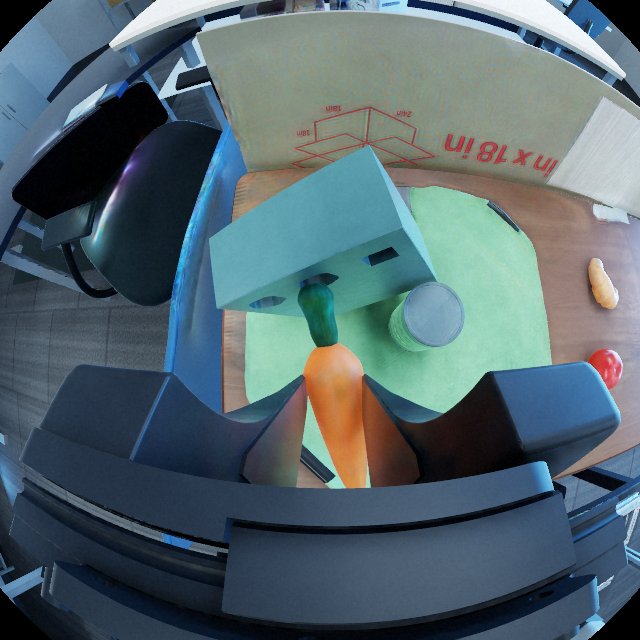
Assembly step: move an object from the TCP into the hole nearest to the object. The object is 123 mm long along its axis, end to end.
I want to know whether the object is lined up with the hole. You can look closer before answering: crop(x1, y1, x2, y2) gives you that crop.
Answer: crop(220, 230, 400, 410)
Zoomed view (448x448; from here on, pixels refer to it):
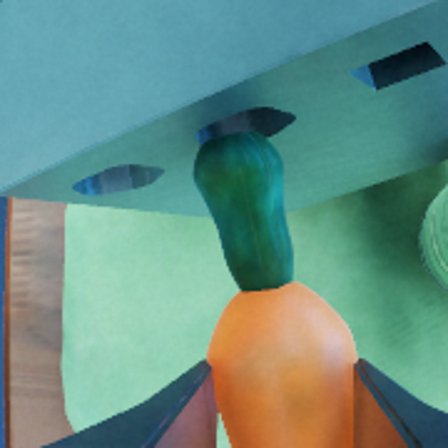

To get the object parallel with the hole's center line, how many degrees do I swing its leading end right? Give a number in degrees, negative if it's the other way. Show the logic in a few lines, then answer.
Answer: Leading end at (228, 134)
50 mm back along its center line: (287, 384)
If it were straight, that would be at (288, 393)
The difference has a component of 0.5 px right
At about 5.29 px/mm, that's 0.5 / 5.29 = 0.1 mm
Its tail end leans asin(0.1 / 50) = 0° that way
Answer: 0

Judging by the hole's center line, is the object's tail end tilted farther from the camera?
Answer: yes

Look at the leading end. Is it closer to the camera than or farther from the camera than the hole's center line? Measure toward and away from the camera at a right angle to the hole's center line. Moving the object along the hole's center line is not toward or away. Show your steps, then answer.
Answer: Leading end at (228, 134), hole at (245, 128)
Gap along the axis ≈ 1.7 mm
Pushed straight in, it lands at (226, 126)
Its miss has a component of 5.7 px closer to the camera
Scale that way ≈ 1.58 px/mm
Offset = 5.7 / 1.58 = 3.6 mm
Answer: closer

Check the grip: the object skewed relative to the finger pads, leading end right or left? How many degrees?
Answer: left, 13°

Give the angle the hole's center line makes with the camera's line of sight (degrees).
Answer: 72°

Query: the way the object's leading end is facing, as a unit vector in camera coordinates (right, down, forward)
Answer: [-0.23, -0.97, -0.04]
